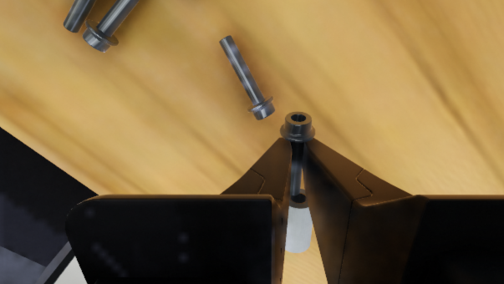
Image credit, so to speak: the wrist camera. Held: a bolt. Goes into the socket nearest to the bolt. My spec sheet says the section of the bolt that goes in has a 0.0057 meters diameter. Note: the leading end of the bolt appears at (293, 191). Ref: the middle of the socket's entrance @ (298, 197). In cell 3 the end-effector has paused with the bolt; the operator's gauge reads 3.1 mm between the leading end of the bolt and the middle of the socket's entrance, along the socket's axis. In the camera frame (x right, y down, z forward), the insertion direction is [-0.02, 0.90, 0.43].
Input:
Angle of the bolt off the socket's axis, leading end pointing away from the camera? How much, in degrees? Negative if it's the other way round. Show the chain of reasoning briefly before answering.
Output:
If it were straight, the bolt would be seen about 54° from end-on
It's seen about 45° from end-on
Its rear end leans 54 - 45 = 9° nearer to the camera, so its leading end points further from the camera
So: 9
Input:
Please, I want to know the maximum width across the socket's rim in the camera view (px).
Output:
16
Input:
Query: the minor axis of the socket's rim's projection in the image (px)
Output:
10
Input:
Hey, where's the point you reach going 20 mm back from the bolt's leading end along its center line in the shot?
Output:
(295, 154)
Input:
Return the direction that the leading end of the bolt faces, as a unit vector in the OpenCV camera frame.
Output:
[0.00, 0.82, 0.58]
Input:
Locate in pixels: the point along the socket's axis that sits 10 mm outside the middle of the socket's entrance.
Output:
(300, 178)
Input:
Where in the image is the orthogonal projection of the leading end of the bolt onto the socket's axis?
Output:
(299, 192)
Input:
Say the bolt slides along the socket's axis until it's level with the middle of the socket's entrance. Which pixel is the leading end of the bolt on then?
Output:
(292, 197)
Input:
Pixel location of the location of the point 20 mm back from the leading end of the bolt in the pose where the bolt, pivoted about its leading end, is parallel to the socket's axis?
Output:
(296, 149)
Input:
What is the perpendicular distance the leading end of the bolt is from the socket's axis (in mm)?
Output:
2.4
